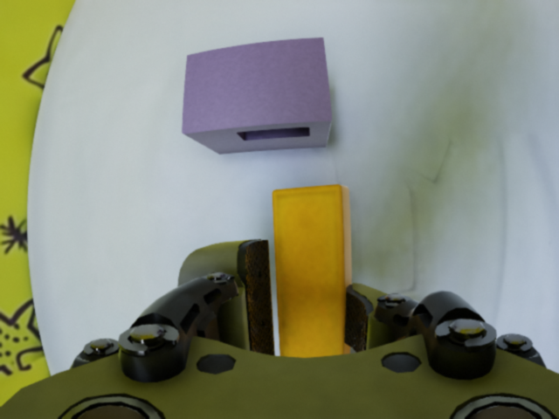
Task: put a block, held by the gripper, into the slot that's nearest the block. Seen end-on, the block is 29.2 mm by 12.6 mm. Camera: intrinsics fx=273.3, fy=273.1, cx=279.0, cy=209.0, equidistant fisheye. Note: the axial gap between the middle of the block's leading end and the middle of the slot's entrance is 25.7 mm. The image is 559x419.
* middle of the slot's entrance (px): (274, 134)
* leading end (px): (310, 187)
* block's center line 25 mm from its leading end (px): (312, 249)
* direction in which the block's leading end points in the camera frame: [-0.04, -1.00, 0.01]
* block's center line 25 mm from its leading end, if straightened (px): (312, 249)
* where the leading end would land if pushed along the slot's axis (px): (307, 126)
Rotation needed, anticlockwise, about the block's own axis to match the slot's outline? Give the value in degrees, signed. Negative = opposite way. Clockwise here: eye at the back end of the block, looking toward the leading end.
-22
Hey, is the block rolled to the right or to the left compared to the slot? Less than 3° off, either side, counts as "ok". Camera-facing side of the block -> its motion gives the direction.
left
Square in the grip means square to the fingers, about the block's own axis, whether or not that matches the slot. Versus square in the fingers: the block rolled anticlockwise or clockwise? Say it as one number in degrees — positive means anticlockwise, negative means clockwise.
23
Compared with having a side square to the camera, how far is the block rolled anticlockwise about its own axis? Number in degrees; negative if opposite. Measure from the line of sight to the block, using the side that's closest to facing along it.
22
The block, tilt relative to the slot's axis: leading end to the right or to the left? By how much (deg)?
0°
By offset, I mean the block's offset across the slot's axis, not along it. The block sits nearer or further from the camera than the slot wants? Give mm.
Nearer, 10.0 mm.
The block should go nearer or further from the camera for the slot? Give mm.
Further, 10.0 mm.
